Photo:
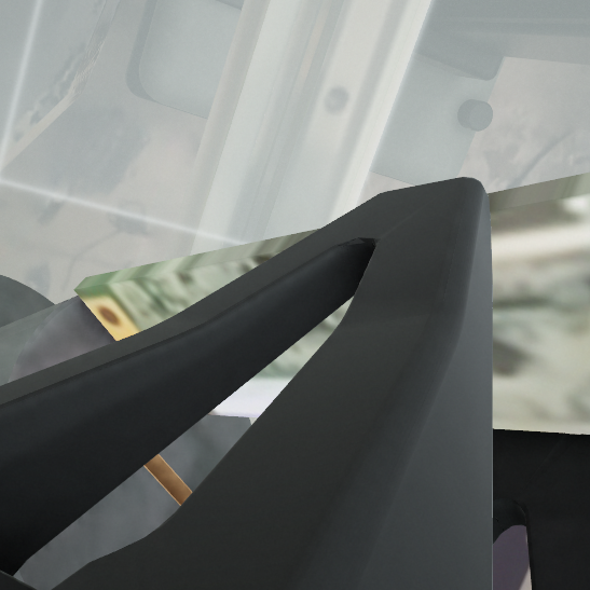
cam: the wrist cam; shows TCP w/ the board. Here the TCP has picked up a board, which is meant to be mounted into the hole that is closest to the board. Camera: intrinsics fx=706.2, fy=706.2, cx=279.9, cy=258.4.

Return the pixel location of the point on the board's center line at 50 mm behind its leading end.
(310, 338)

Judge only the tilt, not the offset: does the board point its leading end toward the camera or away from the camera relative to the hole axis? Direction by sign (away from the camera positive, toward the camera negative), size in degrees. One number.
16

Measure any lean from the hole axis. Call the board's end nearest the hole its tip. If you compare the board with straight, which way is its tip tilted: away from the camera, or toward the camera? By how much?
Away from the camera, 16 degrees

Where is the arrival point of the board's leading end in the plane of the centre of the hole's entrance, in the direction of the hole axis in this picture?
(123, 351)

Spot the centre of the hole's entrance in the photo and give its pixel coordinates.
(158, 468)

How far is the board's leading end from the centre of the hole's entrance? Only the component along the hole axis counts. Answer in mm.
3 mm

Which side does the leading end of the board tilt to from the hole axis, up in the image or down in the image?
Up

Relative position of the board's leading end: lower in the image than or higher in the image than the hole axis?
Higher

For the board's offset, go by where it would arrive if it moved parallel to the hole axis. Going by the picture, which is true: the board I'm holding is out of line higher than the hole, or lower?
higher

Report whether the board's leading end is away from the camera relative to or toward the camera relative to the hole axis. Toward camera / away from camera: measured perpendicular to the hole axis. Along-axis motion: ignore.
Toward

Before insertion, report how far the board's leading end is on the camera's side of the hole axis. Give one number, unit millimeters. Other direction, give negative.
2

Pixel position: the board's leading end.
(132, 347)

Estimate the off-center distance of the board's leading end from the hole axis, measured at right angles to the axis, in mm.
25 mm
